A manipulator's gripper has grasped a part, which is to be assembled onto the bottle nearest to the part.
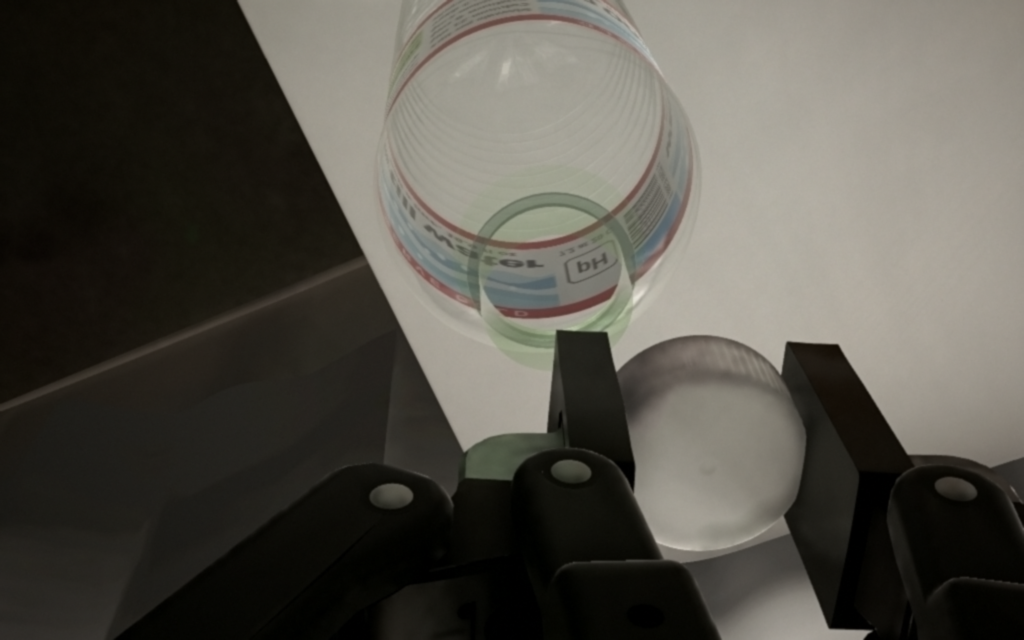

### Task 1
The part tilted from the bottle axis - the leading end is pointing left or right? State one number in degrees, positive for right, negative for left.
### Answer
0.3
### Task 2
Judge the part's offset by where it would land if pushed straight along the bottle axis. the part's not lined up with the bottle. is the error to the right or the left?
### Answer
to the right
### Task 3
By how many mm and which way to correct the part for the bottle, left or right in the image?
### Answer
15.2 mm left
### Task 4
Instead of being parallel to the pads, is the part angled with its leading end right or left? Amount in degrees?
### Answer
Left, 0.3°
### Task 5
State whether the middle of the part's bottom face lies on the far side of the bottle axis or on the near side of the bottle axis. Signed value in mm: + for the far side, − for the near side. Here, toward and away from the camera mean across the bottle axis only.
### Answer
7.8
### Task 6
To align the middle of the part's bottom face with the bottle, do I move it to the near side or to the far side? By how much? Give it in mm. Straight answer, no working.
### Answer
Near side, 7.8 mm
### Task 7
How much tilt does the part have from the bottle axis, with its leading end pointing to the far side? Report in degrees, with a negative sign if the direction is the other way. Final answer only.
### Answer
4.7
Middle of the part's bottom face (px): (693,425)
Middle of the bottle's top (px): (552,274)
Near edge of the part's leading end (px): (674,337)
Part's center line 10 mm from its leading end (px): (705,462)
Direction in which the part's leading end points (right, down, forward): [-0.01, -0.39, 0.92]
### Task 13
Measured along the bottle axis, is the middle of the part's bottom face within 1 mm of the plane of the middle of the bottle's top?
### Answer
No
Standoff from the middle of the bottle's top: 40.3 mm
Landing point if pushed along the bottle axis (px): (651,294)
